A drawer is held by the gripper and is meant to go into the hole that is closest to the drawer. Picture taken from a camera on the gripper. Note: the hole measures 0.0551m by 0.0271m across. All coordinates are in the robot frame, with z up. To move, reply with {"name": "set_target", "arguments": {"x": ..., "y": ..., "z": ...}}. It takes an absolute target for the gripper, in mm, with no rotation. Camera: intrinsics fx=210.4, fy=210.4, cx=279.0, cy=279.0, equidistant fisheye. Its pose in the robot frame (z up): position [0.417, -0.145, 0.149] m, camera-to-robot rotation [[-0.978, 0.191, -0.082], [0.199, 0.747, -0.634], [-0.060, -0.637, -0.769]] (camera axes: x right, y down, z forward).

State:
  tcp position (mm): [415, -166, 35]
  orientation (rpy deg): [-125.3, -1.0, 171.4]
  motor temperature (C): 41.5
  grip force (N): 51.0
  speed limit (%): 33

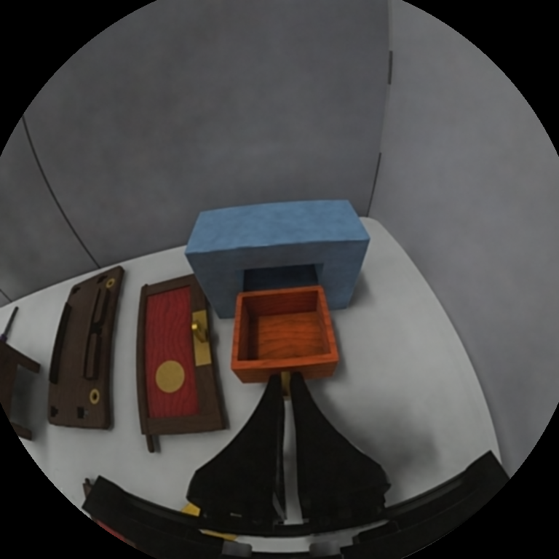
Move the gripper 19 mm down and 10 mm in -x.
{"name": "set_target", "arguments": {"x": 405, "y": -166, "z": 16}}

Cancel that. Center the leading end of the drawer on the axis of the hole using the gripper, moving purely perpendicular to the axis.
{"name": "set_target", "arguments": {"x": 414, "y": -166, "z": 46}}

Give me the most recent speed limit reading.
33%
